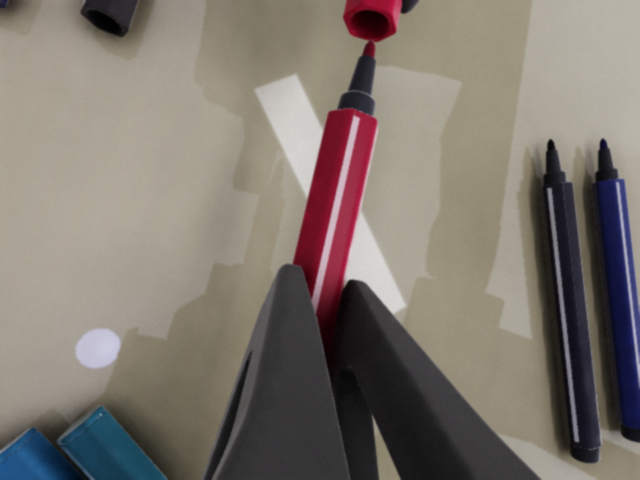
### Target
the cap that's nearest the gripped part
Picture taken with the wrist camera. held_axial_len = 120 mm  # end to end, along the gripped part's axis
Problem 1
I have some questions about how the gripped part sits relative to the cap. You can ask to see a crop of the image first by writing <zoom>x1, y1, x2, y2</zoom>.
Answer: <zoom>290, 0, 520, 230</zoom>
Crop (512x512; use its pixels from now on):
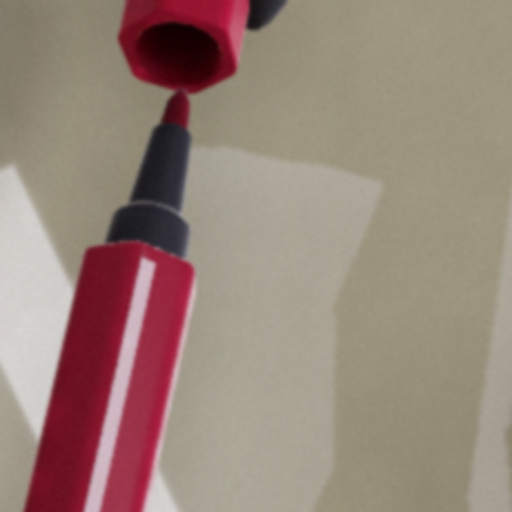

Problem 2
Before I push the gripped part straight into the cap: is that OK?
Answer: Yes. It's lined up and straight, so guide it straight in.
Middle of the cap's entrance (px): (177, 56)
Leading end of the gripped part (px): (182, 88)
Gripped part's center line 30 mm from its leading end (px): (111, 402)
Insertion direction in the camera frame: [0.20, -0.98, 0.09]
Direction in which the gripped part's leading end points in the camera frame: [0.22, -0.97, 0.10]

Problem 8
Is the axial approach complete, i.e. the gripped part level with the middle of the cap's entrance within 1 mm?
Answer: No
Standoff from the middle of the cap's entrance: 4 mm
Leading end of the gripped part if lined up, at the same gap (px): (169, 95)
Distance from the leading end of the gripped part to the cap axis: 2 mm
